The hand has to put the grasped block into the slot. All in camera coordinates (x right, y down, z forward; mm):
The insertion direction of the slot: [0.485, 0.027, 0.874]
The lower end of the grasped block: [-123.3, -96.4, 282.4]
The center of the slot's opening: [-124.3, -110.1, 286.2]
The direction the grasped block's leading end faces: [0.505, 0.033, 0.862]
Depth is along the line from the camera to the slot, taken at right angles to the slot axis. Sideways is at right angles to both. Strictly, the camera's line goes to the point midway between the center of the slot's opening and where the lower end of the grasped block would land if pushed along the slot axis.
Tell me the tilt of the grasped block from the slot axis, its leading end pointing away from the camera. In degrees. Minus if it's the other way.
-1

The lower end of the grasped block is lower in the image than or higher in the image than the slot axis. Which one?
Lower

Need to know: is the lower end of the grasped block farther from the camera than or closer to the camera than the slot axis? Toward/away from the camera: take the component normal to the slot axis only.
Closer
